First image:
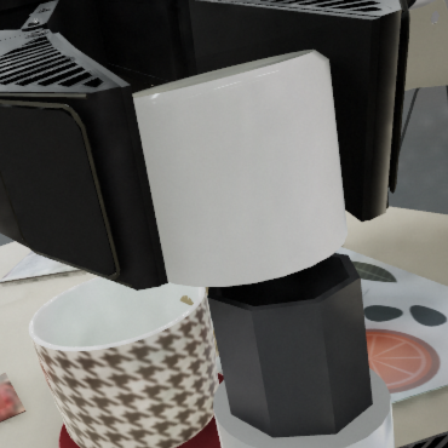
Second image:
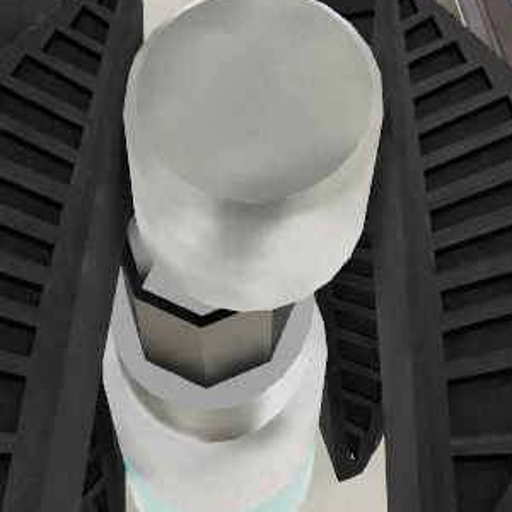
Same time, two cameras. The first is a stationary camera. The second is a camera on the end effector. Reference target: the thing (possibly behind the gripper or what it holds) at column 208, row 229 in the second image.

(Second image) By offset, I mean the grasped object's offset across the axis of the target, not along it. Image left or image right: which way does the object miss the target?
Image right

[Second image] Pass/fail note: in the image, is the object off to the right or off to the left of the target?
Off to the right

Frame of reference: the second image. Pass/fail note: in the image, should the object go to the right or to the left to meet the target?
To the left

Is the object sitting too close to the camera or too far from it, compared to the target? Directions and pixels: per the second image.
Too far
